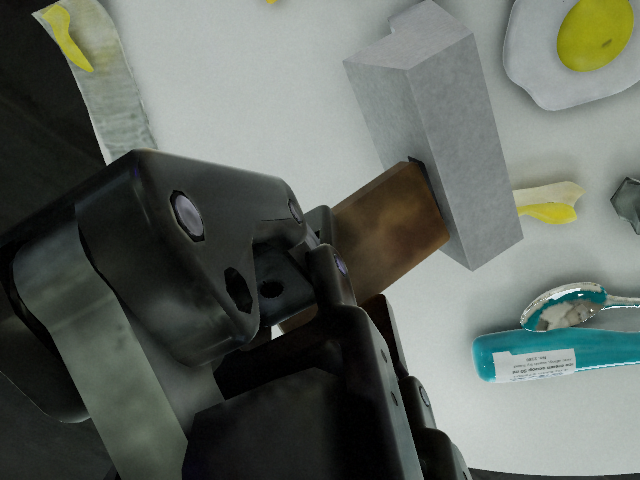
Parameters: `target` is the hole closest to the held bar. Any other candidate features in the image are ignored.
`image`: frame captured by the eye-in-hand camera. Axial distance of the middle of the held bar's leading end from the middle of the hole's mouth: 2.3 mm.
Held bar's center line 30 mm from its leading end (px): (361, 247)
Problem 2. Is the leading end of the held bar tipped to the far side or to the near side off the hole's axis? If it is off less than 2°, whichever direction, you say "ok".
Far side
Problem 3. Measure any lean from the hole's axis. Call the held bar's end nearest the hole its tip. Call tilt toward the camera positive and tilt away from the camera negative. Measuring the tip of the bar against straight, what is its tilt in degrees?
-6°
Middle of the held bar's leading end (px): (427, 199)
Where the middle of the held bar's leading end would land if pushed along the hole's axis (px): (432, 196)
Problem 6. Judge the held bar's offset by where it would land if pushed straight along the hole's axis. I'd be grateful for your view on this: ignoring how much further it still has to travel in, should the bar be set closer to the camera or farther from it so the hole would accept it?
farther
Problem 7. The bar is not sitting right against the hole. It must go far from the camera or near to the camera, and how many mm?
Far from the camera, by 4.5 mm.
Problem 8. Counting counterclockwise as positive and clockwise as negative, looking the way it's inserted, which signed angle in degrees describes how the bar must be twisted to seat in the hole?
-9°
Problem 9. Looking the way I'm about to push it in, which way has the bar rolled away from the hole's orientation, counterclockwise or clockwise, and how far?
Counterclockwise, 9°.
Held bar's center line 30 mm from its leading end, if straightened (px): (356, 243)
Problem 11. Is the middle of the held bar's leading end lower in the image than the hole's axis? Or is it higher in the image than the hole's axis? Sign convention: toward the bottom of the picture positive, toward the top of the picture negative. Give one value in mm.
-0.1
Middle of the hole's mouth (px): (429, 198)
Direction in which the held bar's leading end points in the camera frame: [0.79, -0.56, 0.24]
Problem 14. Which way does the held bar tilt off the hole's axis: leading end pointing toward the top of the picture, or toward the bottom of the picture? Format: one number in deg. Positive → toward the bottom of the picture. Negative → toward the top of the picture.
-4
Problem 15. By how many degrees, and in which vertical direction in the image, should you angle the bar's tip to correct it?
4° down
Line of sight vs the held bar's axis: 64°
